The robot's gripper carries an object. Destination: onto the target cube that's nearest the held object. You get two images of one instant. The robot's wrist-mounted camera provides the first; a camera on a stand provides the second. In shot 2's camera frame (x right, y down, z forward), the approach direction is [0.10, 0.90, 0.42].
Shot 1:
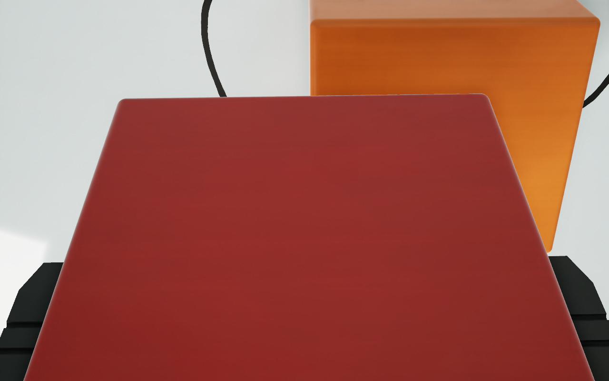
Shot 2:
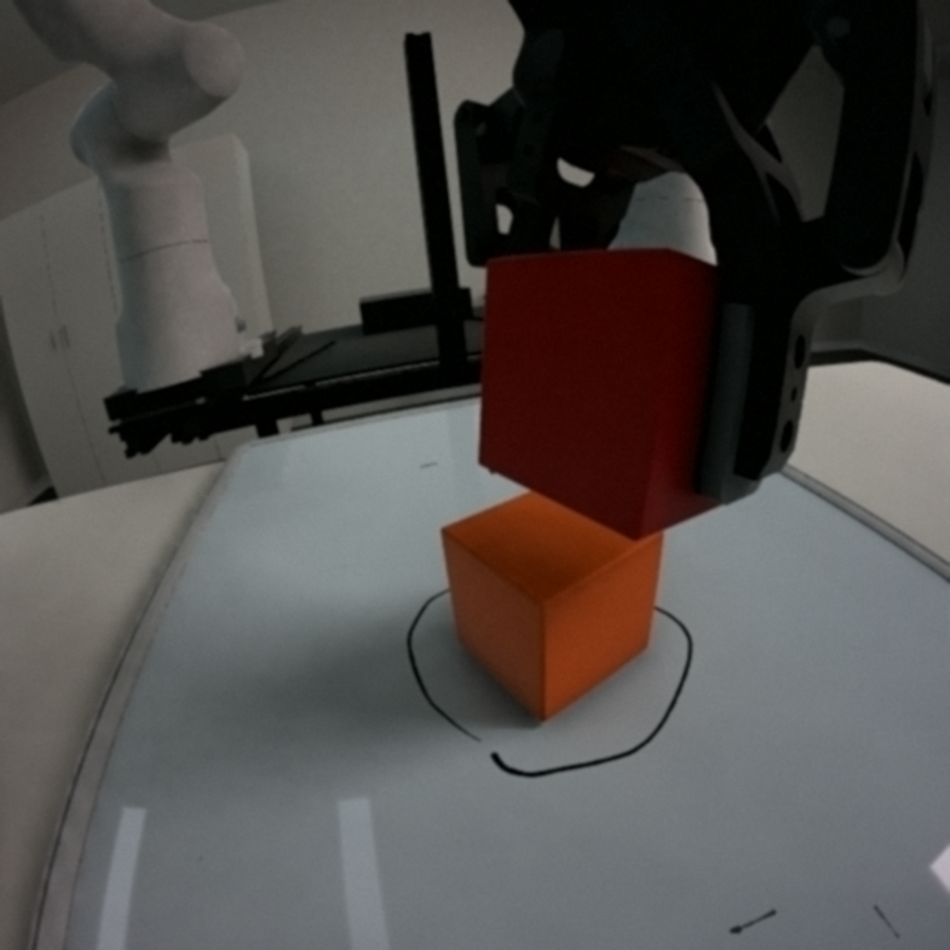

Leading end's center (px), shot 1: [304, 226]
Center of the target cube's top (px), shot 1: [443, 150]
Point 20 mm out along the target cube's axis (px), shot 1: [463, 207]
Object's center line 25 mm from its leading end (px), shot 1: [306, 358]
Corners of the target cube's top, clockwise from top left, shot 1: [309, 22], [604, 20], [553, 257], [310, 258]
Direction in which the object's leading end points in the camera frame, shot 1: [-0.01, -0.65, 0.76]
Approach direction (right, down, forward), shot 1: [0.00, -0.51, 0.86]
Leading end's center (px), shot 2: [618, 480]
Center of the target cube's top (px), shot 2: [550, 528]
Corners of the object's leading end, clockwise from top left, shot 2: [475, 465], [608, 443], [752, 494], [635, 545]
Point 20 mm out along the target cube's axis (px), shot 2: [548, 468]
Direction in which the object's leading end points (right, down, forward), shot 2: [-0.04, 0.95, 0.32]
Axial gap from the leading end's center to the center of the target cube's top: 25 mm
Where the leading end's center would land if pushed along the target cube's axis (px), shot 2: [614, 564]
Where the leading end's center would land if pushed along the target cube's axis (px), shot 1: [305, 152]
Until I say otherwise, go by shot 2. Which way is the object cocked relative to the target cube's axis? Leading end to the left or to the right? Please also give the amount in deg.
Left, 7 degrees
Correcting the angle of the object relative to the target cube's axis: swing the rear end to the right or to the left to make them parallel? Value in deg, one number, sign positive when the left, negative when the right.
7
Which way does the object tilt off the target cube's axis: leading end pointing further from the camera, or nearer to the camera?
Nearer
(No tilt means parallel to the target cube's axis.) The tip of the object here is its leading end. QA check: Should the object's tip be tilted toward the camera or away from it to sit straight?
The tip should be tilted 8° away from the camera.
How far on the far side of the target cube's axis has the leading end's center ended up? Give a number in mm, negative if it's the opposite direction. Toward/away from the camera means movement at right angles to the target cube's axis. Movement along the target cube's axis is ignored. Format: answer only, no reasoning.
-18
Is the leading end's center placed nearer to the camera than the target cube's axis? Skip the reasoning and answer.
Yes
